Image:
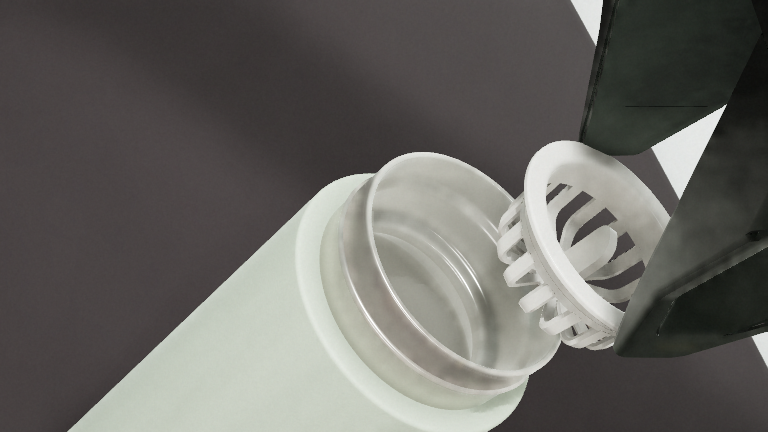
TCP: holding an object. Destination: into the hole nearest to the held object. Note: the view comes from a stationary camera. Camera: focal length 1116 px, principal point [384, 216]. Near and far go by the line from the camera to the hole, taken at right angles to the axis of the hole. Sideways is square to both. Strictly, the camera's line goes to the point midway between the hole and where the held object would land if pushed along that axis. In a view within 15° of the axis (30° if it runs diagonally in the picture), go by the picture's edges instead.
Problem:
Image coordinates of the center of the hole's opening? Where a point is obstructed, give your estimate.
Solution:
[471, 258]
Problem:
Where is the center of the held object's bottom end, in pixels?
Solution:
[553, 279]
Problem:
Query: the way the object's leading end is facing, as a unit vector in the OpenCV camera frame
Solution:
[-0.58, 0.50, 0.64]
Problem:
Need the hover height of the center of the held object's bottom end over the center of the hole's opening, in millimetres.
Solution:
9.3
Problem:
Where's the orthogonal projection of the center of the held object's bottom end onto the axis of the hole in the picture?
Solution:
[502, 235]
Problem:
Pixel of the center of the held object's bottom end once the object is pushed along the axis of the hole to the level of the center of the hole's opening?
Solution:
[521, 301]
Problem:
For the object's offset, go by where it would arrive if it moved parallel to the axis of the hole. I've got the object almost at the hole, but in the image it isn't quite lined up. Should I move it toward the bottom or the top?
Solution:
top
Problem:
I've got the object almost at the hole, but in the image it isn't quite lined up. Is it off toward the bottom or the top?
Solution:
bottom
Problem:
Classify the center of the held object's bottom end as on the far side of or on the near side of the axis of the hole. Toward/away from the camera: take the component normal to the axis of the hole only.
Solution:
far side
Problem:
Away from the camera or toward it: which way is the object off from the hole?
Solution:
away
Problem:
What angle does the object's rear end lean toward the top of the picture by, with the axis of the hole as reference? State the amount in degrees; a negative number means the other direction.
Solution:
0
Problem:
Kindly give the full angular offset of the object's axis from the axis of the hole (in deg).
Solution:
0
